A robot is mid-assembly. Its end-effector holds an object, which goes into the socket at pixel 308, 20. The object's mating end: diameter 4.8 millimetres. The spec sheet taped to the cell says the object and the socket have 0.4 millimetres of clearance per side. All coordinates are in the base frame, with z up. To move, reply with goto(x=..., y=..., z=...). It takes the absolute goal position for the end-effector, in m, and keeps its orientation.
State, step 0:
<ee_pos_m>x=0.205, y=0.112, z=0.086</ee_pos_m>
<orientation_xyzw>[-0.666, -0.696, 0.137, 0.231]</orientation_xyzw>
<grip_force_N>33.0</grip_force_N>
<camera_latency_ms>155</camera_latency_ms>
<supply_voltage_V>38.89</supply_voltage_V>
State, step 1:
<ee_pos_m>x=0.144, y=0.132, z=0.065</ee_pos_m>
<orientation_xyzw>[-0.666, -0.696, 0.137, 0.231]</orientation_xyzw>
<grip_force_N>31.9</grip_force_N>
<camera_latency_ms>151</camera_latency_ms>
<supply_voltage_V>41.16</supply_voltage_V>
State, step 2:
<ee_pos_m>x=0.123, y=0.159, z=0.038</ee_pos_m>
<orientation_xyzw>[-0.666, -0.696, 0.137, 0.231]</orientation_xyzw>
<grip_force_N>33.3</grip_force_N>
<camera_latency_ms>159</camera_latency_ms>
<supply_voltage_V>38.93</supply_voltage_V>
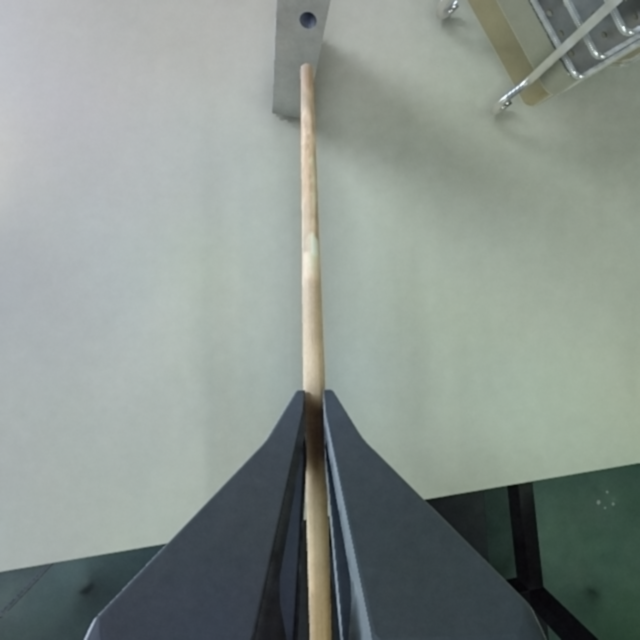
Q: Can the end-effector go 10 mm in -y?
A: goto(x=0.123, y=0.149, z=0.038)

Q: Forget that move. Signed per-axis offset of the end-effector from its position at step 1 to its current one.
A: x=-0.021, y=0.027, z=-0.027
